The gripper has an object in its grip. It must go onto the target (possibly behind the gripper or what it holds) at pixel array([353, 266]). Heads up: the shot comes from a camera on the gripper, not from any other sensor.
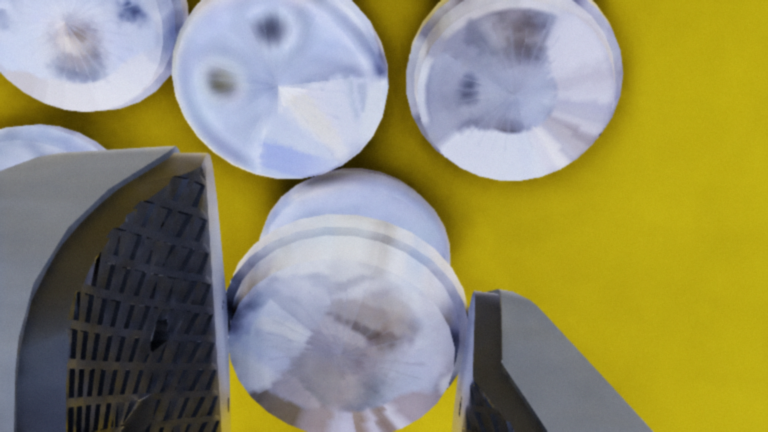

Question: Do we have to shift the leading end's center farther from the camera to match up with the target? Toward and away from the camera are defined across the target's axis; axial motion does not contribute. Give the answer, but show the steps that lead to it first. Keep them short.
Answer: Leading end at (347,315), target at (353,266)
Gap along the axis ≈ 22.0 mm
Pushed straight on, it lands at (365,210)
Its miss has a component of 57.9 px closer to the camera
Scale that way ≈ 6.37 px/mm
Offset = 57.9 / 6.37 = 9.1 mm
Answer: Yes
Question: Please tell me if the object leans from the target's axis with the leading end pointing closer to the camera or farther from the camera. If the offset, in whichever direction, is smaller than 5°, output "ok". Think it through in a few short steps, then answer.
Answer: Leading end at (347,315)
10 mm back along its center line: (336,377)
If it were straight, that would be at (336,379)
The difference has a component of 1.4 px closer to the camera
At about 7.7 px/mm, that's 1.4 / 7.7 = 0.2 mm
Its back end leans asin(0.2 / 10) = 1° that way, so its leading end points farther from the camera
Answer: ok
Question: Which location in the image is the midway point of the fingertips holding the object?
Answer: (347,311)
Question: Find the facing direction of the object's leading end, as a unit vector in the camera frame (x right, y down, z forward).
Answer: [0.07, -0.51, 0.86]
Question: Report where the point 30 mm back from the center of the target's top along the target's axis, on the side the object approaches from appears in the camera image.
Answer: (325,429)
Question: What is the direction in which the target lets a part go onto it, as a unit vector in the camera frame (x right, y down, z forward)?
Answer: [0.07, -0.52, 0.85]
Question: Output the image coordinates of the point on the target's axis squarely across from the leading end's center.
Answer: (334,378)
